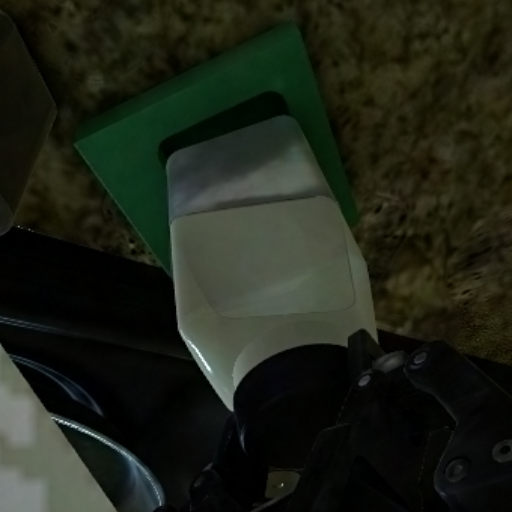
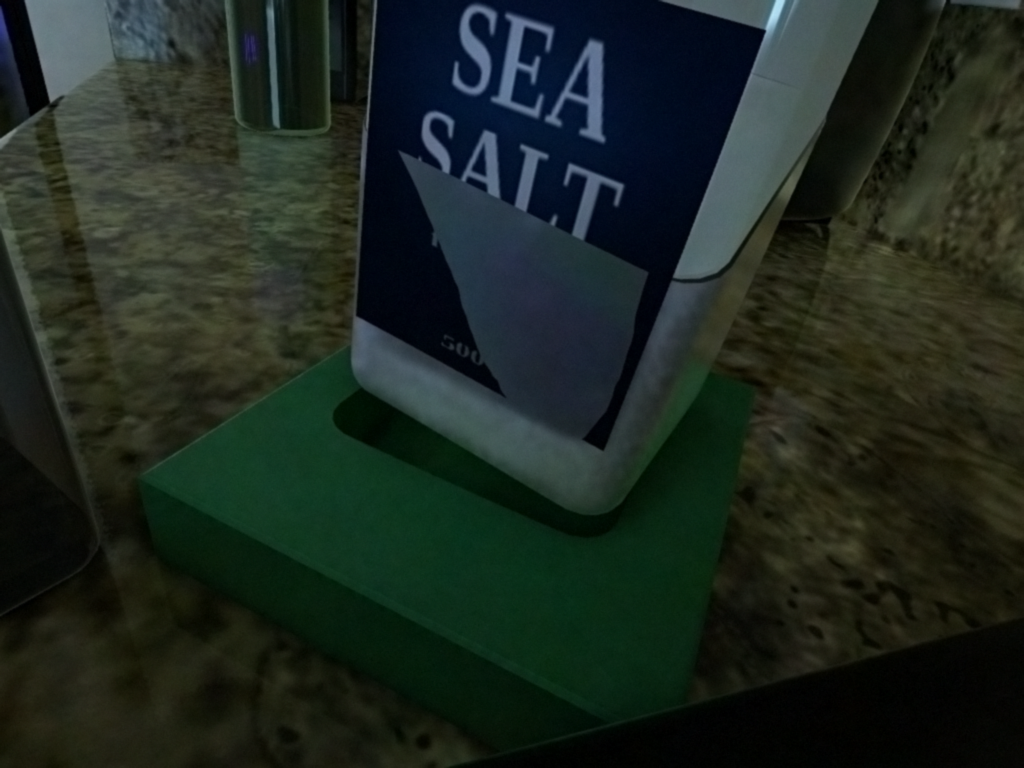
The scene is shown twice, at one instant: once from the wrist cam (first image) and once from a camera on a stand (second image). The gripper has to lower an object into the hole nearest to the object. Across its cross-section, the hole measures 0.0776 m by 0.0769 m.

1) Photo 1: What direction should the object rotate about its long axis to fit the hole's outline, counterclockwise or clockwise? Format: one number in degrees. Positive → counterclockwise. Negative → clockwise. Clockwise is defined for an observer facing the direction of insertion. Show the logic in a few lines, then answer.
Across its leading end, its midline runs from x=187, y=210 to x=306, y=170
Matched to the hole, that would run from x=190, y=215 to x=304, y=163
So it's rolled about 7° clockwise
So: 7
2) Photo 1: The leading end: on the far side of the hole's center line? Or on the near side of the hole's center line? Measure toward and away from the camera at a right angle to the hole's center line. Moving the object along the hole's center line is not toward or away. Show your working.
Photo 1: leading end at x=246, y=190, hole at x=242, y=177
Photo 2: leading end at x=534, y=387, hole at x=516, y=403
Let g be the gap along the axis, d the offset away from photo 1's camera, and s the offset to the right in photo 1
s ≈ 0.7 mm
In photo 1 it looks 7.3 mm out along the axis: 0.45 g + 0.89 d = 7.3
In photo 2 it looks 4.9 mm out along the axis: 0.83 g - 0.29 d + 0.48 s = 4.9
Solving: g = 7.1 mm, d = 4.6 mm
So: Far side
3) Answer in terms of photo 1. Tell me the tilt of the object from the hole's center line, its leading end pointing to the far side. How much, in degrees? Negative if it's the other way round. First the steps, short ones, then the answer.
Leading end at x=246, y=190
50 mm back along its center line: x=261, y=241
If it were straight, that would be at x=257, y=237
The difference has a component of 4.8 px to the far side
At about 1.66 px/mm, that's 4.8 / 1.66 = 2.9 mm
Its tail end leans asin(2.9 / 50) = 3° that way, so its leading end points to the near side
So: -3
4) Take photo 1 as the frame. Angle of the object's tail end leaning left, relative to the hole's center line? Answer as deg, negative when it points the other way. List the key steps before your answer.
Leading end at x=246, y=190
50 mm back along its center line: x=261, y=241
If it were straight, that would be at x=257, y=237
The difference has a component of 3.0 px right
At about 1.94 px/mm, that's 3.0 / 1.94 = 1.5 mm
Its tail end leans asin(1.5 / 50) = 2° that way, so its leading end points left
So: -2
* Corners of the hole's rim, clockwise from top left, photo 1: x=148, y=146, x=280, y=83, x=324, y=204, x=213, y=252
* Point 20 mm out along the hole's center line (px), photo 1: x=246, y=194
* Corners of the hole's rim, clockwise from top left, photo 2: x=312, y=423, x=462, y=312, x=678, y=386, x=604, y=550
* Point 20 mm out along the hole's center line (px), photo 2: x=526, y=341
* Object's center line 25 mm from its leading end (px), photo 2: x=556, y=306
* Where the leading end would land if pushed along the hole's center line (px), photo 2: x=530, y=409
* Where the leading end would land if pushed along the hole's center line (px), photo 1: x=245, y=184
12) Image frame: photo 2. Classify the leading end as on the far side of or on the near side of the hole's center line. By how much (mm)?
1.8 mm to the near side
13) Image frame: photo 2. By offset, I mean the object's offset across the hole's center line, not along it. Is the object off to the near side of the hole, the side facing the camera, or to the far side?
near
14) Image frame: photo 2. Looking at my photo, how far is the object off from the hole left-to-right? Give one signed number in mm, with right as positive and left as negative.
+4.3 mm
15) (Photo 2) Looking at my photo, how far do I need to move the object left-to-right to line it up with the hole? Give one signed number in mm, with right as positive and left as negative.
-4.3 mm
